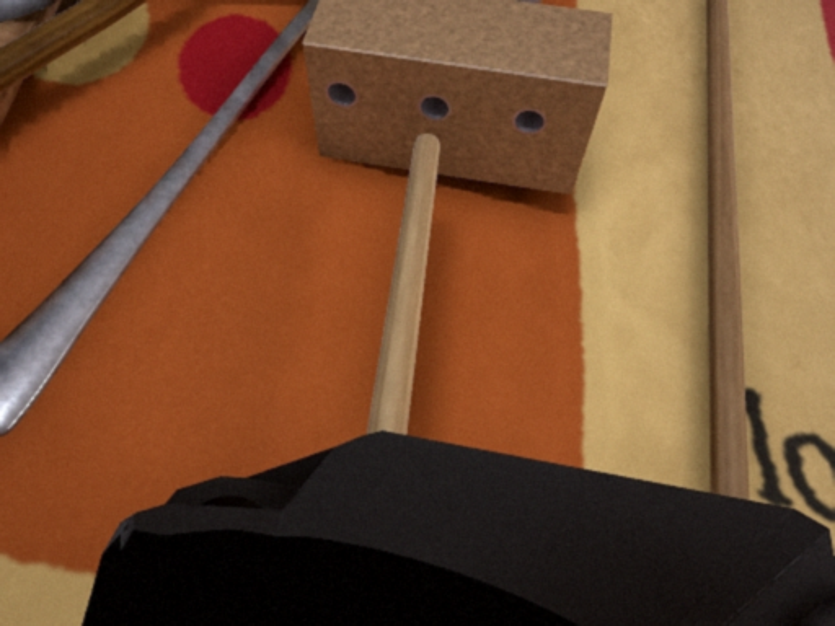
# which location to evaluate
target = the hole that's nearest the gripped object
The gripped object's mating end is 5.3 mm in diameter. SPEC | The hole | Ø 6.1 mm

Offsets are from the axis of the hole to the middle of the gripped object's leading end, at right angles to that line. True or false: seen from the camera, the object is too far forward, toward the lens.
True
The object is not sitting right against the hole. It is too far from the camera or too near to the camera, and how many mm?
Too near to the camera, by 4.7 mm.
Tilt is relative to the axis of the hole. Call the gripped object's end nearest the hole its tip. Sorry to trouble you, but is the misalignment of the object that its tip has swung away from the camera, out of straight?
Yes
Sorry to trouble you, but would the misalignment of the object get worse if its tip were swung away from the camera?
Yes
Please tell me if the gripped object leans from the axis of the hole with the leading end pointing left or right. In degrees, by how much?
Left, 4.0 degrees
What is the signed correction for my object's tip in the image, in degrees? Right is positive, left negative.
4.0°
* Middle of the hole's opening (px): (434, 107)
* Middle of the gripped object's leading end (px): (427, 140)
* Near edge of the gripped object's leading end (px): (430, 131)
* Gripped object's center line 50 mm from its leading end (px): (397, 360)
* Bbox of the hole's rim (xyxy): [420, 96, 448, 118]
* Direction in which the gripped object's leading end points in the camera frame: [0.11, -0.85, 0.52]
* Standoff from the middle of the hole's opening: 14.3 mm
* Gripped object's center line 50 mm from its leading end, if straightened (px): (375, 360)
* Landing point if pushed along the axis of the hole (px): (439, 91)
